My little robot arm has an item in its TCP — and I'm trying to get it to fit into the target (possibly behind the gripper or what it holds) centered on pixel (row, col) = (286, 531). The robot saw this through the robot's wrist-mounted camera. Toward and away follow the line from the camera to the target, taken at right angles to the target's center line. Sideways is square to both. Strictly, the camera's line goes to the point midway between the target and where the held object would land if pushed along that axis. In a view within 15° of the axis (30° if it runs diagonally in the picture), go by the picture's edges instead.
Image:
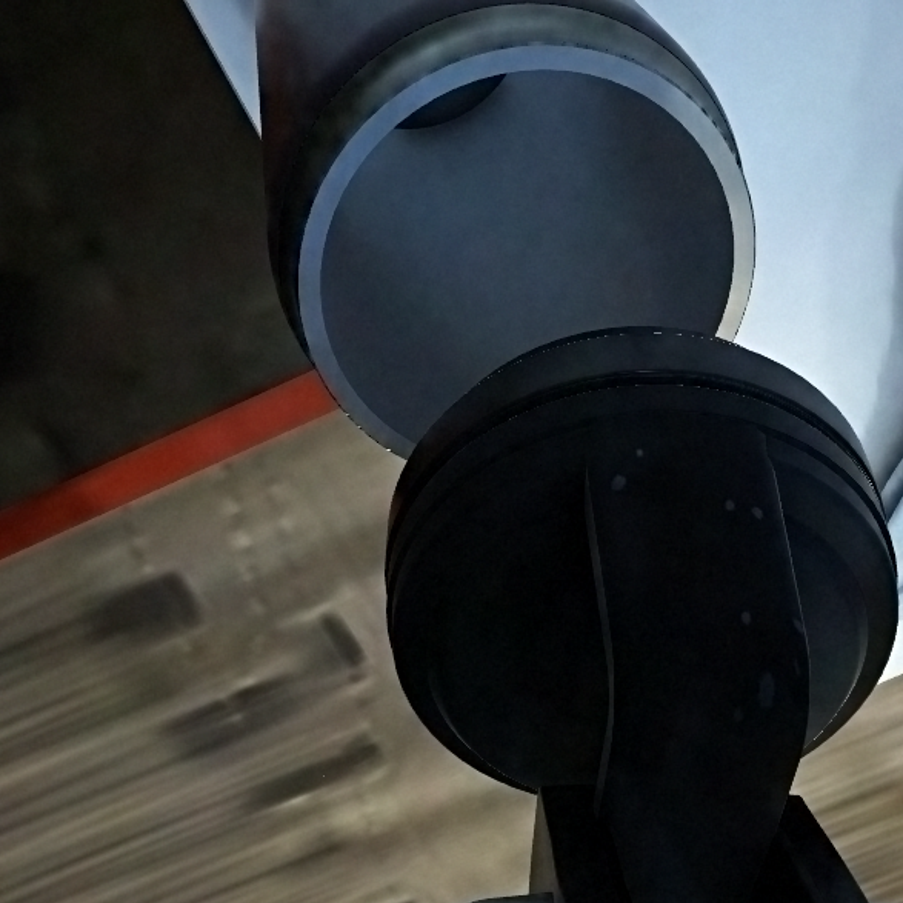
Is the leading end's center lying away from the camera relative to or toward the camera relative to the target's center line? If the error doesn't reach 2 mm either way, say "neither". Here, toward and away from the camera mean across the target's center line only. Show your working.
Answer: Leading end at (625, 510), target at (531, 286)
Gap along the axis ≈ 27.4 mm
Pushed straight in, it lands at (589, 427)
Its miss has a component of 151.9 px away from the camera
Scale that way ≈ 5.05 px/mm
Offset = 151.9 / 5.05 = 30.1 mm
Answer: away
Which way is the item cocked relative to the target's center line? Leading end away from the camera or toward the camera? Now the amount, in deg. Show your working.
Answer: If it were straight, the item would be seen about 37° from end-on
It's seen about 39° from end-on
Its tail end leans 39 - 37 = 2° away from the camera, so its leading end points toward the camera
Answer: toward, 2 degrees
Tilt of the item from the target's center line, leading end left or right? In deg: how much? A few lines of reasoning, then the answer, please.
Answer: Leading end at (625, 510)
50 mm back along its center line: (656, 740)
If it were straight, that would be at (713, 713)
The difference has a component of 63.8 px left
At about 7.41 px/mm, that's 63.8 / 7.41 = 8.6 mm
Its tail end leans asin(8.6 / 50) = 10° that way, so its leading end points right
Answer: right, 10 degrees
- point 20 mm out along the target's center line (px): (554, 340)
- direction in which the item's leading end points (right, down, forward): [-0.01, -0.67, 0.74]
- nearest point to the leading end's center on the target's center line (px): (563, 362)
